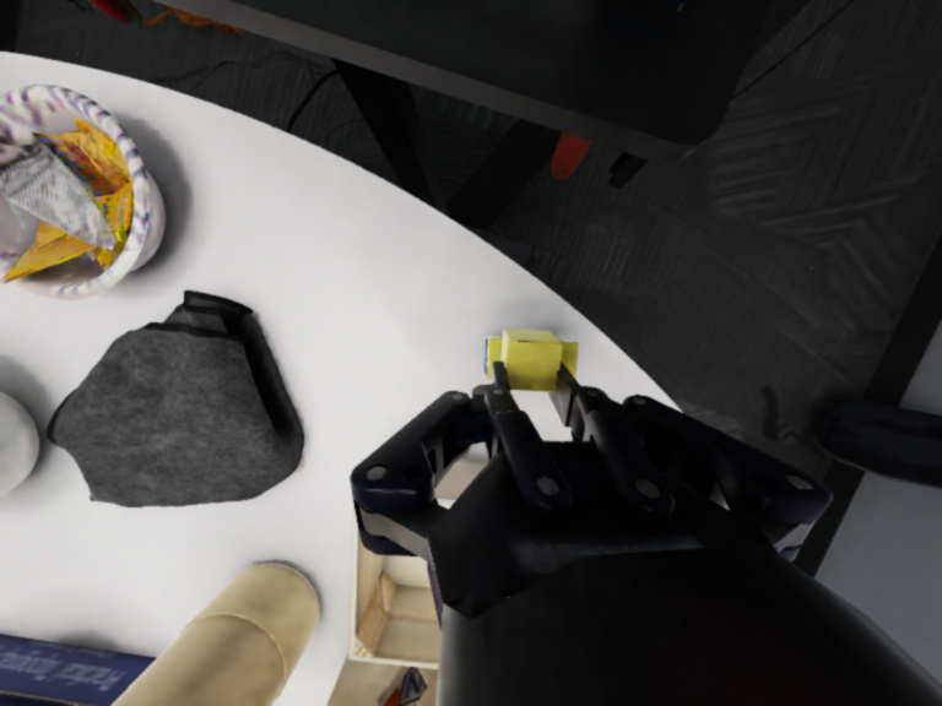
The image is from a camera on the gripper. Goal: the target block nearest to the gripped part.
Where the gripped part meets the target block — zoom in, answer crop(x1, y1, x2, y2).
crop(410, 230, 630, 450)
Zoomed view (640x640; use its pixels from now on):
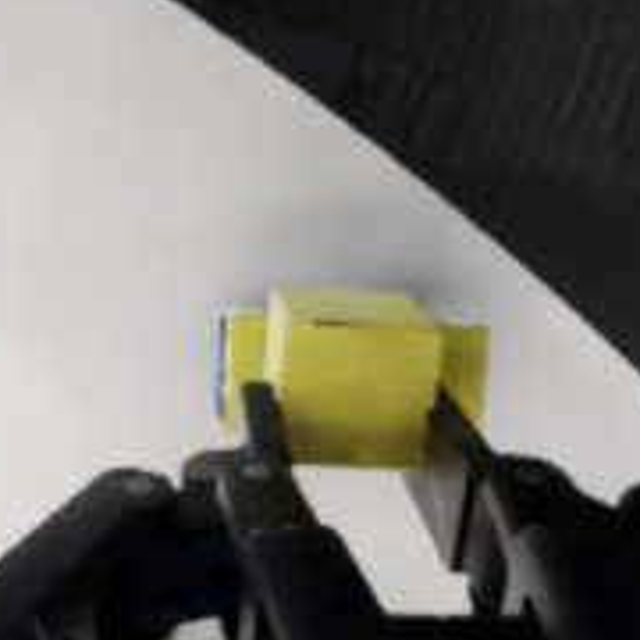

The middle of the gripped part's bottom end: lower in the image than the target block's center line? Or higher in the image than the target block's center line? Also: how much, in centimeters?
0.7 cm higher

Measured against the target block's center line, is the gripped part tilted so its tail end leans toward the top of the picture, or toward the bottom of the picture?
down

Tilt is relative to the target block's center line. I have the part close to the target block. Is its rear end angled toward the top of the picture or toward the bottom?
Bottom

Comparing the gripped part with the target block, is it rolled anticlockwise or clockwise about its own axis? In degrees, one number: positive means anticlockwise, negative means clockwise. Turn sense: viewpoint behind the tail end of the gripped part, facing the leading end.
0
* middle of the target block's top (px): [355, 381]
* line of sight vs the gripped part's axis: 21 deg
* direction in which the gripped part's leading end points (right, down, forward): [0.03, -0.32, 0.95]

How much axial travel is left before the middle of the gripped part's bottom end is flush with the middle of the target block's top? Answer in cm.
Can't tell exactly when looking along the axis: probably 0 to 1.9 cm. A look from the side would settle it.
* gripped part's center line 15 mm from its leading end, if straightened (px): [345, 360]
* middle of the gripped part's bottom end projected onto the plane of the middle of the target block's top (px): [329, 352]
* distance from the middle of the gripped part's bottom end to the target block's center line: 0.9 cm
